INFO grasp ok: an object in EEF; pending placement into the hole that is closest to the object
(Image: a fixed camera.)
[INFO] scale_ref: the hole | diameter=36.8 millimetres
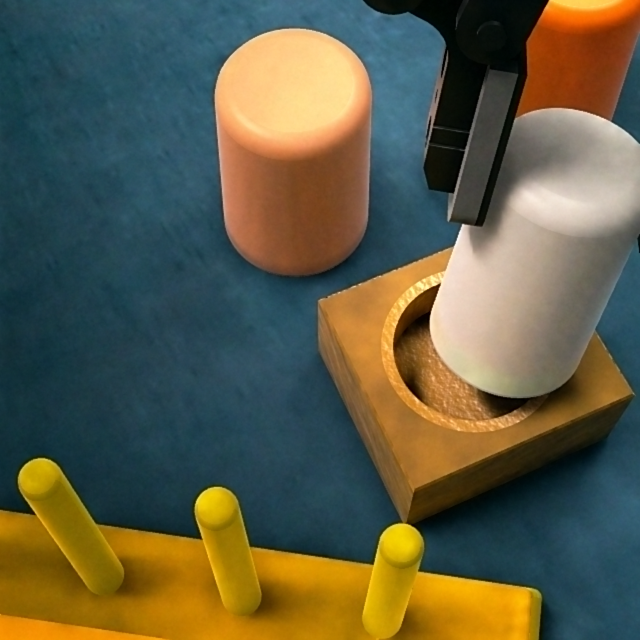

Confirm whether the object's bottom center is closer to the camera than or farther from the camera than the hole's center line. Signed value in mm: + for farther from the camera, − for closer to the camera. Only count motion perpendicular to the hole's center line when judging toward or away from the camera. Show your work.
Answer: Bottom at [505, 334], hole at [470, 347]
Gap along the axis ≈ 4.2 mm
Pushed straight in, it lands at [502, 342]
Its miss has a component of 14.5 px farther from the camera
Scale that way ≈ 3.8 px/mm
Offset = 14.5 / 3.8 = 3.8 mm
Final answer: 3.8
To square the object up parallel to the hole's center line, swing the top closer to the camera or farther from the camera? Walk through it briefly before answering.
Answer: If it were straight, the object would be seen about 27° from end-on
It's seen about 40° from end-on
Its top leans 40 - 27 = 13° farther from the camera, so its bottom points closer to the camera
Final answer: closer
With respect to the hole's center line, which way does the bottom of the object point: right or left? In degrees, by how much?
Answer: 2 deg left
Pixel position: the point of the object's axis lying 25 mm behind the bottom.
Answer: [533, 264]
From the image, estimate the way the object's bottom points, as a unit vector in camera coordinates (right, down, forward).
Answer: [-0.11, 0.61, 0.78]
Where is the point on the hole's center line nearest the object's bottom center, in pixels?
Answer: [473, 339]
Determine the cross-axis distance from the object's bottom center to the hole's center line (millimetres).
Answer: 7.7
